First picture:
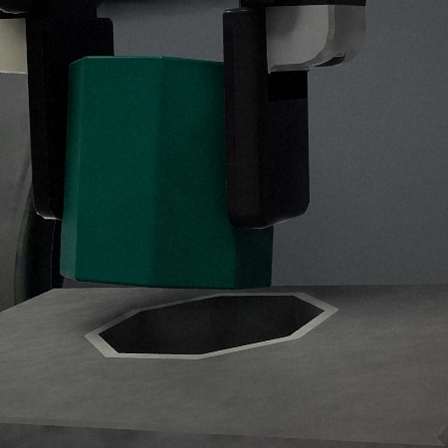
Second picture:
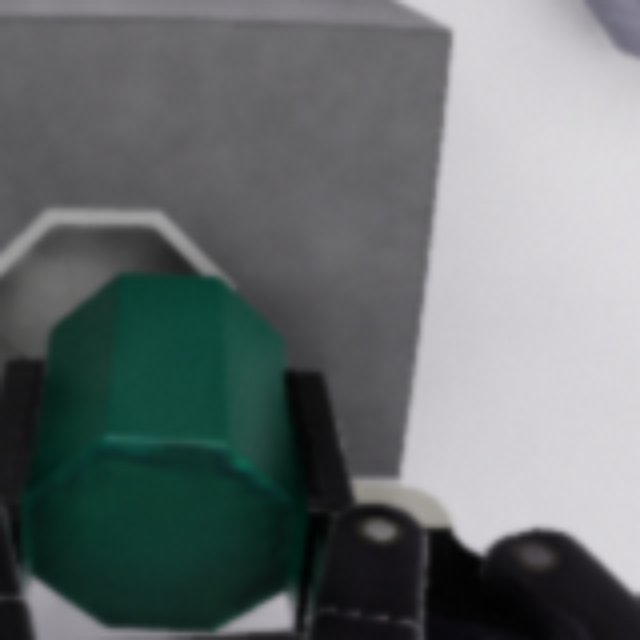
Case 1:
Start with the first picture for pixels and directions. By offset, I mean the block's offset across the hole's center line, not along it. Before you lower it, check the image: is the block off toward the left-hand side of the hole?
Yes
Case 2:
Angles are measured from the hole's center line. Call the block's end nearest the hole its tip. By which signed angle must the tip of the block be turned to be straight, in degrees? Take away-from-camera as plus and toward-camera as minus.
+8.2°
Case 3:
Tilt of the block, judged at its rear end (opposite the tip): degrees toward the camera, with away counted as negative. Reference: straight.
-8.2°
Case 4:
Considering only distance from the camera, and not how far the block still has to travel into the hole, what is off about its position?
It is too far from the camera
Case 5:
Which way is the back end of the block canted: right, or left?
It's canted right.
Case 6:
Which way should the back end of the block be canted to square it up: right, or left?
It should be canted left.
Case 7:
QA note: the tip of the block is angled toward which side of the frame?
Left
